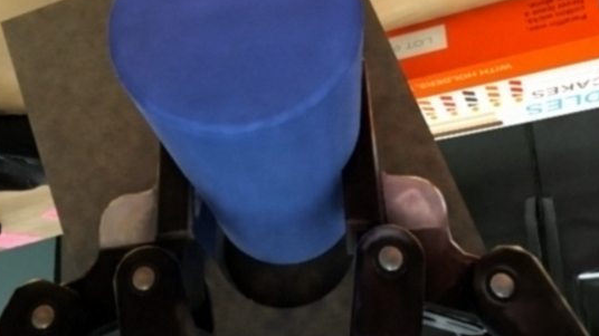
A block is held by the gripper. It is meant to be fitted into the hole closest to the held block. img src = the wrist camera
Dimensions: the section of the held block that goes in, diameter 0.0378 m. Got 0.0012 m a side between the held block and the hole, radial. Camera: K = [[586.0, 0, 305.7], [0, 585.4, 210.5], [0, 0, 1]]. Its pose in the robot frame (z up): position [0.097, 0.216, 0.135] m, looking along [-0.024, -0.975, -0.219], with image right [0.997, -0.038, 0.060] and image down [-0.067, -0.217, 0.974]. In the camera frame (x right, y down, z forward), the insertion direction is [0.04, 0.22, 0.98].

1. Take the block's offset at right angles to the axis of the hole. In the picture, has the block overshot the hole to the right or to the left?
It has overshot to the right.
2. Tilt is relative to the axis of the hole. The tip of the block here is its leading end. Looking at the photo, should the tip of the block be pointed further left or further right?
It should be pointed further left.
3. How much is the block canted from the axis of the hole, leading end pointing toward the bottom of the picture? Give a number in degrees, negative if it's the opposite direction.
6
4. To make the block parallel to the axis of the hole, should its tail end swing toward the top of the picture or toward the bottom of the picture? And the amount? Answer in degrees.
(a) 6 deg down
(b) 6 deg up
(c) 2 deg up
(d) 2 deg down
a
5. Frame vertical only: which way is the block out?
Toward the top
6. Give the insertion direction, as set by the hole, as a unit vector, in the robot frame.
[0.00, -1.00, 0.00]
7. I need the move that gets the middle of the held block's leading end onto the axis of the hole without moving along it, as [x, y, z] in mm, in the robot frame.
[-1.5, 0.0, 9.0]
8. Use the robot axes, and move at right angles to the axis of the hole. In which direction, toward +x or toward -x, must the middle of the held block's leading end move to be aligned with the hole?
-x
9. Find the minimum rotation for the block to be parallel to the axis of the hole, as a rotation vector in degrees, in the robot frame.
[6, 0, -1]
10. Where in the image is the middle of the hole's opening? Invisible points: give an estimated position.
(284, 234)
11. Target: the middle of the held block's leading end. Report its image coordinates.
(286, 196)
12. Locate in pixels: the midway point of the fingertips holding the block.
(268, 81)
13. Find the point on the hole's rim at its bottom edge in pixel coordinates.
(283, 308)
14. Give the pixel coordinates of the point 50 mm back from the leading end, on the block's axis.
(259, 104)
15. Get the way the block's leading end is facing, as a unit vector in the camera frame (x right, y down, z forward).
[0.07, 0.32, 0.95]
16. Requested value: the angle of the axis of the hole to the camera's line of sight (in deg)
11 deg
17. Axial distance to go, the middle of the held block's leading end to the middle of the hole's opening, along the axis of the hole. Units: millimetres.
Can't tell exactly when looking along the axis: about 3 to 21 mm. A look from the side would settle it.
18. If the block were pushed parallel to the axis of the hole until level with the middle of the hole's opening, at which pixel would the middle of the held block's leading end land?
(288, 202)
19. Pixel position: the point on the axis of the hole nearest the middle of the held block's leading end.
(282, 229)
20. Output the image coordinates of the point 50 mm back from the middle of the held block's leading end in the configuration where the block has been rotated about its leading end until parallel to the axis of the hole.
(266, 130)
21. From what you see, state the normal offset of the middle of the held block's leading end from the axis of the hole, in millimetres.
9.1 mm
